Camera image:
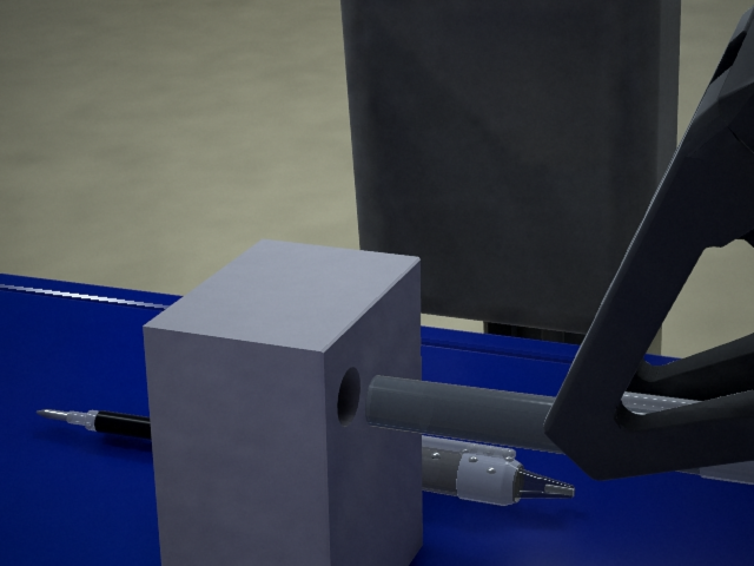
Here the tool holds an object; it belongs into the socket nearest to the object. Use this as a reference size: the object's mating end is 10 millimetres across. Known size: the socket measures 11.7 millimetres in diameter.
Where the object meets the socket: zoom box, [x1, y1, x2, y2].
[310, 250, 560, 500]
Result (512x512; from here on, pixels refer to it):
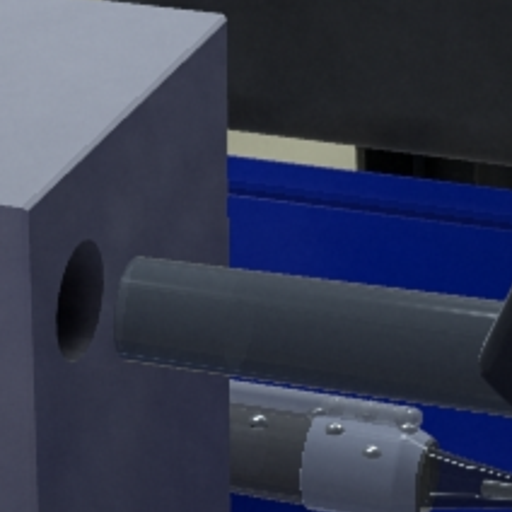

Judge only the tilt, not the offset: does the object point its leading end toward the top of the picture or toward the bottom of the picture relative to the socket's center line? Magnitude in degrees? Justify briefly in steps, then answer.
Leading end at (131, 308)
30 mm back along its center line: (439, 349)
If it were straight, that would be at (438, 355)
The difference has a component of 5.6 px toward the top of the picture
At about 11.01 px/mm, that's 5.6 / 11.01 = 0.5 mm
Its back end leans asin(0.5 / 30) = 1° that way, so its leading end points toward the bottom of the picture
Answer: 1° down
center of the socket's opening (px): (80, 300)
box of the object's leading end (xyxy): [112, 256, 149, 360]
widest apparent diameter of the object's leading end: 104 px
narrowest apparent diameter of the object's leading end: 34 px
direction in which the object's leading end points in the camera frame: [-0.94, -0.10, 0.34]
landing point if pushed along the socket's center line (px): (86, 301)
